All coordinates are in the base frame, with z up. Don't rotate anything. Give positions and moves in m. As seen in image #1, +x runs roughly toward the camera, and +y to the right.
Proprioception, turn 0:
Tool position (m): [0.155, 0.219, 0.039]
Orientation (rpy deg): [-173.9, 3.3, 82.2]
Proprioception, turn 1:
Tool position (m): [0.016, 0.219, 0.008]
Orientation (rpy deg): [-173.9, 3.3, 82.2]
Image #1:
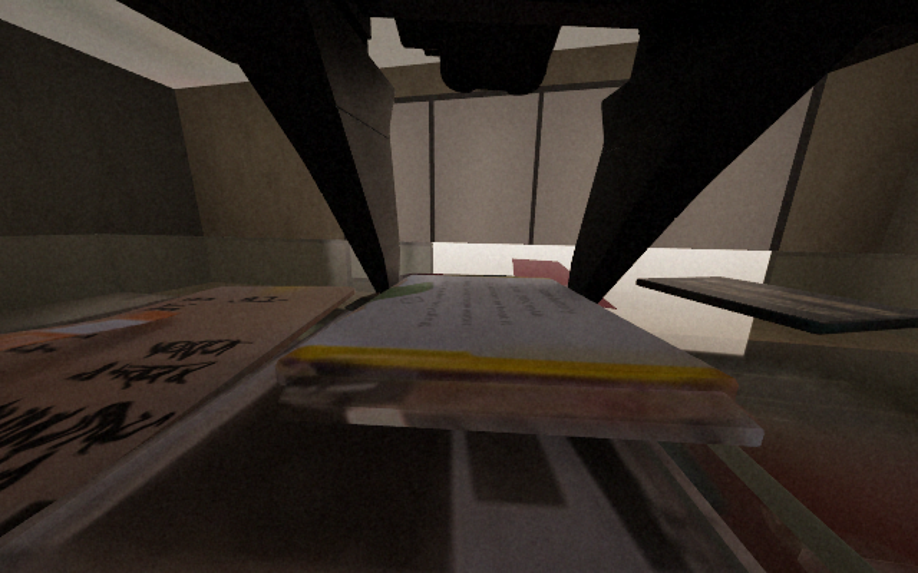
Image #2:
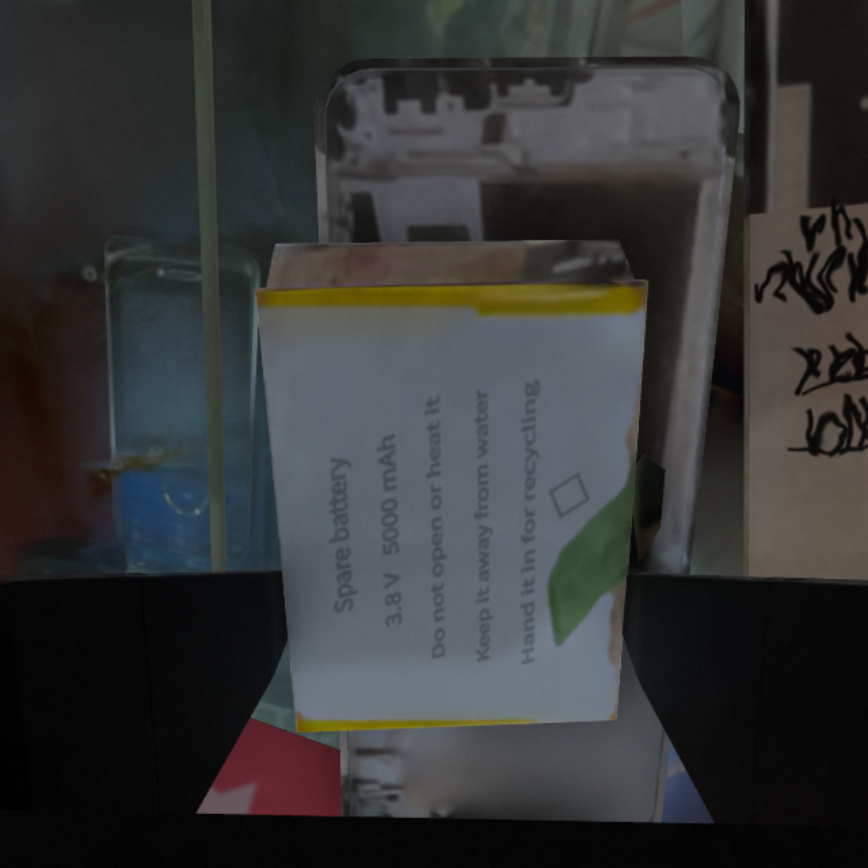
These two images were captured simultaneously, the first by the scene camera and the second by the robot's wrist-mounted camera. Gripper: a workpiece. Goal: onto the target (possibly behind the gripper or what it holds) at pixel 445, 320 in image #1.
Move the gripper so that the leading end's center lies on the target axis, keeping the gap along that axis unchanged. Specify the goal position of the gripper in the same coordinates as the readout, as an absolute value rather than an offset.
[0.010, 0.209, 0.008]
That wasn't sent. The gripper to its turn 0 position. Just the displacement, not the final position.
[0.139, 0.000, 0.031]
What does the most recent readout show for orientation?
[-173.9, 3.3, 82.2]
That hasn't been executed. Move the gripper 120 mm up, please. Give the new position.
[0.016, 0.219, 0.128]
